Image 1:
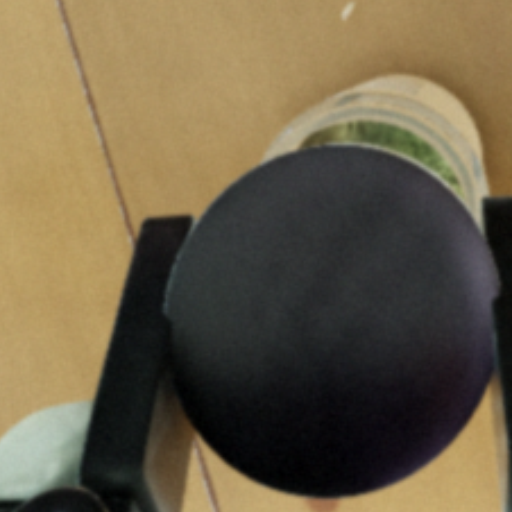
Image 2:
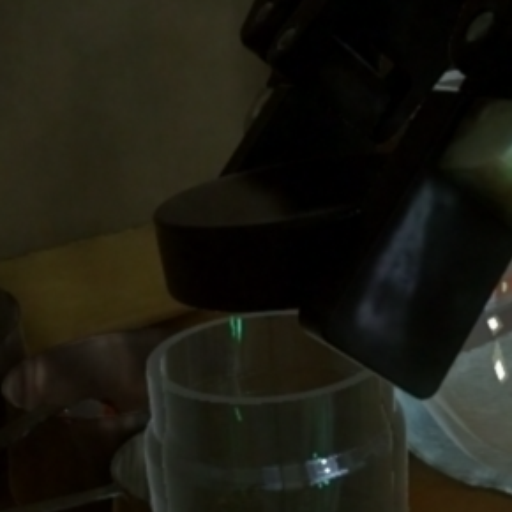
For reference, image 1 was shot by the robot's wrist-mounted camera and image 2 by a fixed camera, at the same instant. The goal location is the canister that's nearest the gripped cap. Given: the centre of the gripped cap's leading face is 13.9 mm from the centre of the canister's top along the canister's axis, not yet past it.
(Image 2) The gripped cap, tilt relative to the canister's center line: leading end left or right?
Right

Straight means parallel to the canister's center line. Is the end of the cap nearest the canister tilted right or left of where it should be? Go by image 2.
right

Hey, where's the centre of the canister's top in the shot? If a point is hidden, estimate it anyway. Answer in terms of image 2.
(271, 351)

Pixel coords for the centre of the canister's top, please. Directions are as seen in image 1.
(361, 229)

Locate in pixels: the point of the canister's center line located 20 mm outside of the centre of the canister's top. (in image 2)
(261, 228)

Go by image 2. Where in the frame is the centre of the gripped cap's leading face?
(309, 260)

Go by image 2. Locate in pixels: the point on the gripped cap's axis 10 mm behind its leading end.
(298, 198)

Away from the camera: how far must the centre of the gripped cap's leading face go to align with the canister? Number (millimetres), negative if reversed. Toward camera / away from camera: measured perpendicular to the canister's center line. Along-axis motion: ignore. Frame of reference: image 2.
-1.5

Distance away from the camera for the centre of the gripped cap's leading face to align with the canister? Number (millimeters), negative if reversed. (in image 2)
-1.5

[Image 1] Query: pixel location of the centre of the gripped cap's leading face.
(341, 300)

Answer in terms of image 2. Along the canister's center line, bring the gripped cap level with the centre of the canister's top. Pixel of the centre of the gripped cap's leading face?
(314, 344)

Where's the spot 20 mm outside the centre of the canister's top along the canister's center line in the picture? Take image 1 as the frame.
(345, 260)

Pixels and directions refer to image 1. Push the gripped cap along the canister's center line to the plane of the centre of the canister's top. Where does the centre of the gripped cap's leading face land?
(353, 274)

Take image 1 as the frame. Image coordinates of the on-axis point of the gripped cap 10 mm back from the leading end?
(335, 313)

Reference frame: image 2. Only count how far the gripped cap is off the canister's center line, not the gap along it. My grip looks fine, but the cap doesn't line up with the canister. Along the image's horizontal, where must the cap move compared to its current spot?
To the left of it.

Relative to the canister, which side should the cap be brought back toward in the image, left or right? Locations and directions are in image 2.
Left

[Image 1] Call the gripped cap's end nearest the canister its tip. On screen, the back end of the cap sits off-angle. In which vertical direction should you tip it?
Down
